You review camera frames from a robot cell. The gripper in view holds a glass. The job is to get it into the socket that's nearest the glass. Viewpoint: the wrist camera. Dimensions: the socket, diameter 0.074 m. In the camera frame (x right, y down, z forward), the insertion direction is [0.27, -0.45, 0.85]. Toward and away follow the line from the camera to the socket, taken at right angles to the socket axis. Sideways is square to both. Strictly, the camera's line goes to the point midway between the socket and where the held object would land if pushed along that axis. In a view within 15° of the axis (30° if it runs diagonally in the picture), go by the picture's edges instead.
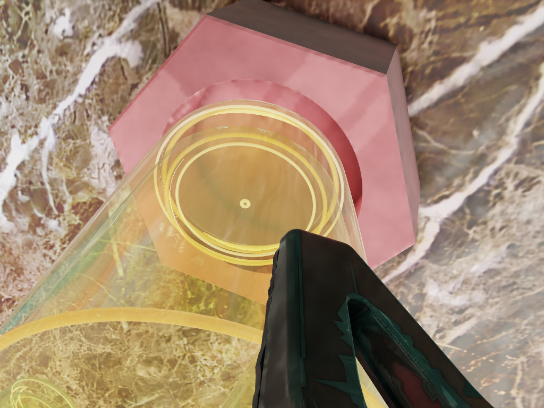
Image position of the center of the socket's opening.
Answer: (255, 185)
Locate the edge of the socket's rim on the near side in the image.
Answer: (315, 102)
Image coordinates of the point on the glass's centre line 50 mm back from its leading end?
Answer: (221, 300)
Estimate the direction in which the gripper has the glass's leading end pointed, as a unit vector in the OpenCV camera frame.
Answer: [0.10, -0.60, 0.80]
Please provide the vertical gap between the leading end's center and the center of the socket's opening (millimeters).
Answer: 12.2 mm
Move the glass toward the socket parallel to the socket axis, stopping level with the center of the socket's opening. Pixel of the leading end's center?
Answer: (260, 169)
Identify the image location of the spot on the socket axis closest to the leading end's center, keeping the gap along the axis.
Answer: (244, 200)
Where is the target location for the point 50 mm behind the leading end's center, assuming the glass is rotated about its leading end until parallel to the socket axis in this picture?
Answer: (185, 272)
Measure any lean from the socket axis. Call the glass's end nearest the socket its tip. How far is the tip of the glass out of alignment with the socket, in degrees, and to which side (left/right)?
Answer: 13 degrees, left
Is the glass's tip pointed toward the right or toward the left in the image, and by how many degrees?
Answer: Toward the left, 13°
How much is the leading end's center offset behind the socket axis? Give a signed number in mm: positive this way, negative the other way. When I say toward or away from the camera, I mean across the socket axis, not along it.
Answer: -6.2
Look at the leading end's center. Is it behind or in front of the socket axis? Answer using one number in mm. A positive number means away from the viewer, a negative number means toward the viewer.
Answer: -6.2
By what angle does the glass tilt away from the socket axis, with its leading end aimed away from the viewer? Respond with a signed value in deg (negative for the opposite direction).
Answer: -2
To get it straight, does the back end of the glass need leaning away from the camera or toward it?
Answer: Toward the camera
